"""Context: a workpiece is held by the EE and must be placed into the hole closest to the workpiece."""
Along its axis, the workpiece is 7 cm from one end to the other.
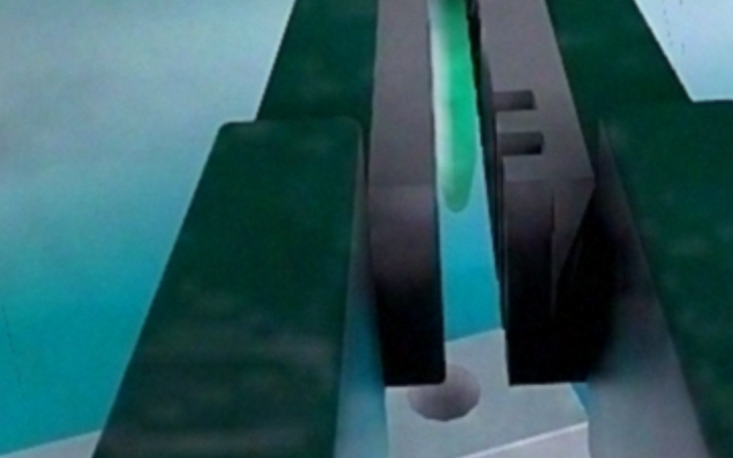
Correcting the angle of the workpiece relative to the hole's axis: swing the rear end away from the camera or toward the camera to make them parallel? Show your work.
If it were straight, the workpiece would be seen about 51° from end-on
It's seen about 44° from end-on
Its rear end leans 51 - 44 = 7° toward the camera, so its leading end points away from the camera
Answer: Away
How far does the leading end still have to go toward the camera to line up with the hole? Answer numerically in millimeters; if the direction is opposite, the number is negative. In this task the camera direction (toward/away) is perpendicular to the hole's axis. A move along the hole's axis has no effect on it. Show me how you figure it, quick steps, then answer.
Leading end at (457, 219), hole at (443, 391)
Gap along the axis ≈ 28.2 mm
Pushed straight in, it lands at (465, 394)
Its miss has a component of 4.1 px toward the camera
Scale that way ≈ 6.1 px/mm
Offset = 4.1 / 6.1 = 0.7 mm
Answer: -0.7
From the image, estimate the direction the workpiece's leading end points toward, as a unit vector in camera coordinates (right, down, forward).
[0.03, 0.78, 0.62]
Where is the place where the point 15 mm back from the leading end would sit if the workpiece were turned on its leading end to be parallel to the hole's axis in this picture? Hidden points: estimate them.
(451, 107)
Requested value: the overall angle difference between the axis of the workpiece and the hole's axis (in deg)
8
